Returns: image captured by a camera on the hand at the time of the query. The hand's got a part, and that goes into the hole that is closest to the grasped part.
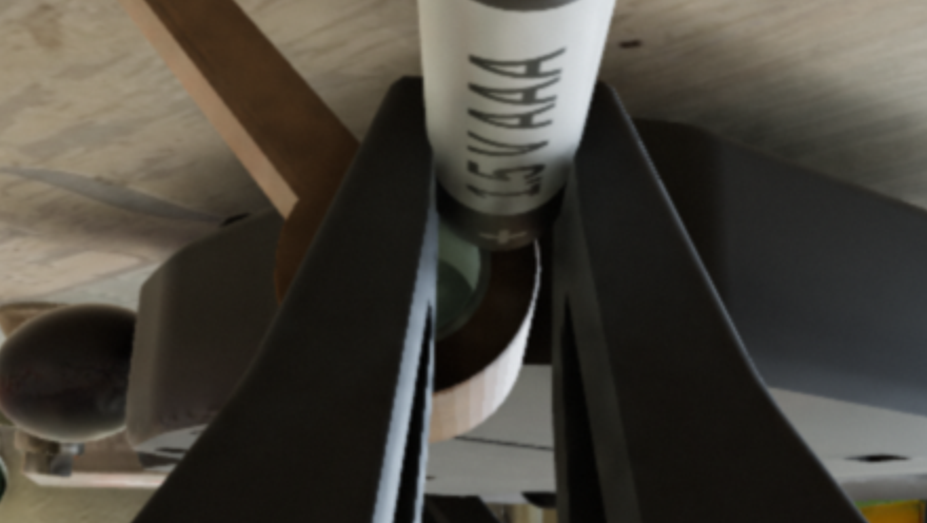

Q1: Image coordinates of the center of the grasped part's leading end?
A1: (498, 192)
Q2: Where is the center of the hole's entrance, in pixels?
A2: (407, 263)
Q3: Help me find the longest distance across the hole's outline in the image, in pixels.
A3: 146 px
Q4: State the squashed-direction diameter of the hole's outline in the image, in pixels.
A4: 140 px
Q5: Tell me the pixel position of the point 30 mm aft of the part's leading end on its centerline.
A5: (512, 28)
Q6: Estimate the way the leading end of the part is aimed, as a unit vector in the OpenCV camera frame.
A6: [-0.03, 0.38, 0.92]
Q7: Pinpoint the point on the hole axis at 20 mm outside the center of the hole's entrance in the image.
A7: (394, 190)
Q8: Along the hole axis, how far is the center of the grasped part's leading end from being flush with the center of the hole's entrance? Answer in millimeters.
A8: Unclear from nearly end-on: about 2 to 14 mm. A side view would help.
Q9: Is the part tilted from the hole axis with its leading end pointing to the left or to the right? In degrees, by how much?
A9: left, 0.3°
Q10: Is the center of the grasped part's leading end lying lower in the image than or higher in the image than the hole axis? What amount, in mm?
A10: higher, 4.1 mm
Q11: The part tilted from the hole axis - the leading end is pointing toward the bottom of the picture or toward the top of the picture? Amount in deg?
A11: down, 0.7°
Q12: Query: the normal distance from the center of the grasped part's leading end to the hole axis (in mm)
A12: 8.2 mm
